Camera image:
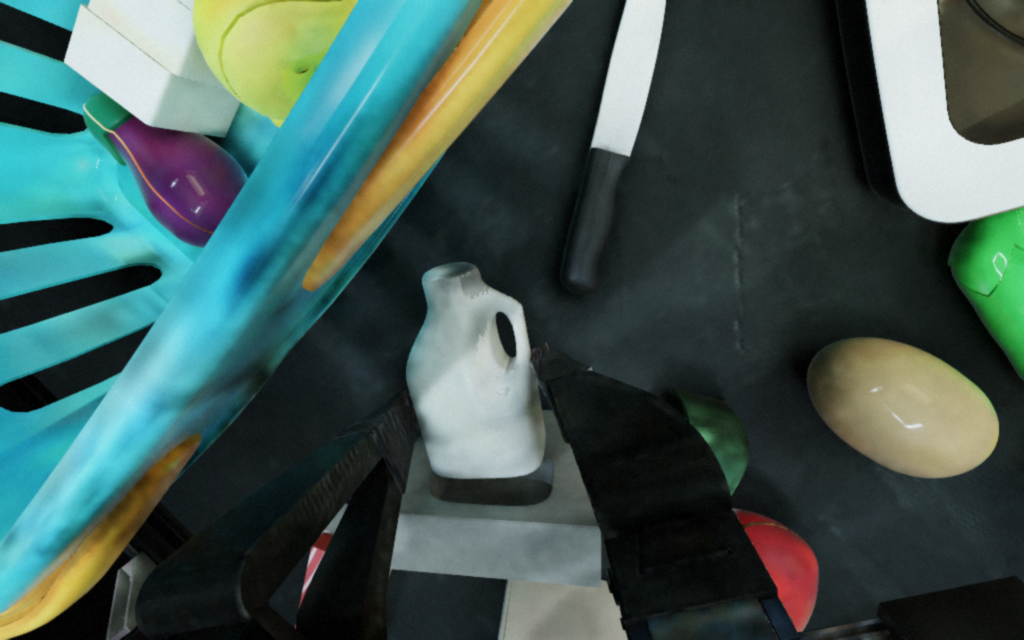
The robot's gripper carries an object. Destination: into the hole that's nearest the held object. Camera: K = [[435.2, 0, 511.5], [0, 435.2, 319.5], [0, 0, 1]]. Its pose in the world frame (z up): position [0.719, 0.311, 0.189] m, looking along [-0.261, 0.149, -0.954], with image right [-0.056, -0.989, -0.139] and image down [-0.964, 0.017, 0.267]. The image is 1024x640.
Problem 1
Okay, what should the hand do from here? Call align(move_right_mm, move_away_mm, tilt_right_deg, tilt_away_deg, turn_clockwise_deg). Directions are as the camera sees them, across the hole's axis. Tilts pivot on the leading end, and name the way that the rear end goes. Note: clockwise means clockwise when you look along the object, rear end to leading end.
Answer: align(0.4, -5.3, 7, 7, 0)

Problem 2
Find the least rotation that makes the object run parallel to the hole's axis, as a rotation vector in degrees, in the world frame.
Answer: [0, 8, -5]

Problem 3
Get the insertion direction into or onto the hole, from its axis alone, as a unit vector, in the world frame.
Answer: [-1.00, 0.00, 0.00]

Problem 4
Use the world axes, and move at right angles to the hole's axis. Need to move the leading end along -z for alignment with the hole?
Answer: No

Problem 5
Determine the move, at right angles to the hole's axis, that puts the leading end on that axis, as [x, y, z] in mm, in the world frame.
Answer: [0.0, -1.6, 5.1]

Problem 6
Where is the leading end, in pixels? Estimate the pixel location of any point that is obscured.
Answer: [490, 452]

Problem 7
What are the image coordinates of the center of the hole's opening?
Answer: [493, 475]

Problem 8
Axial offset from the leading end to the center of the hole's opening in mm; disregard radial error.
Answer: 6.3 mm

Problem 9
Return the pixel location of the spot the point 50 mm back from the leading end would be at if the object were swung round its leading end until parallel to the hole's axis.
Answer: [480, 323]

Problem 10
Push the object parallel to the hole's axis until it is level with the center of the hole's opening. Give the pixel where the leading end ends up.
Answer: [491, 467]
